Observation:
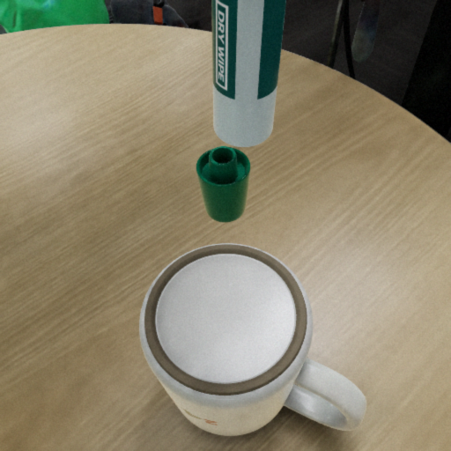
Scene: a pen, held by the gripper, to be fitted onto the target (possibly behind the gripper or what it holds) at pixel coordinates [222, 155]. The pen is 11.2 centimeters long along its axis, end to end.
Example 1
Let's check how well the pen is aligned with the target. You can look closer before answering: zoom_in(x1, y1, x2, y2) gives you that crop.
zoom_in(160, 40, 330, 210)
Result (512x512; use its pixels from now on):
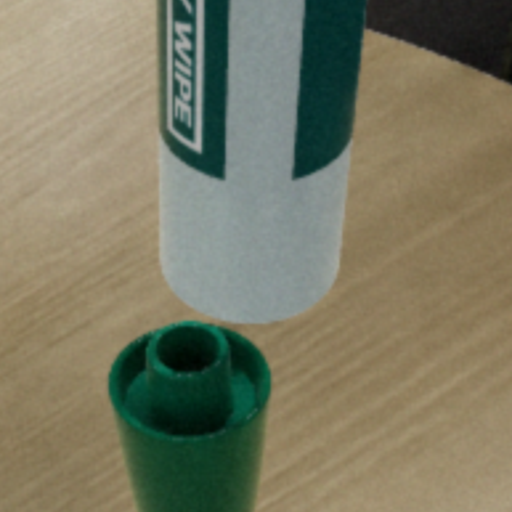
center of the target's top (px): [187, 348]
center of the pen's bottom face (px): [249, 261]
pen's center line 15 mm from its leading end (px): [254, 143]
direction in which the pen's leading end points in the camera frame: [0.00, 0.56, 0.83]
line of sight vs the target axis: 44 degrees
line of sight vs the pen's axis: 46 degrees
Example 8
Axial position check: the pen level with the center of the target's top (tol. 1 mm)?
no
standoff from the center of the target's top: 14.4 mm
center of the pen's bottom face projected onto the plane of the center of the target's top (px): [249, 360]
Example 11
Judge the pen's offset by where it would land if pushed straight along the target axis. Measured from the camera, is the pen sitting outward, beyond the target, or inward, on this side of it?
Inward
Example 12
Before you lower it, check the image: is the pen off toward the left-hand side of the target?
No
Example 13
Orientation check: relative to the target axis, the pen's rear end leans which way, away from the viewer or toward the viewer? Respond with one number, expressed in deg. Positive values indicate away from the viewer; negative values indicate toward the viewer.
-2
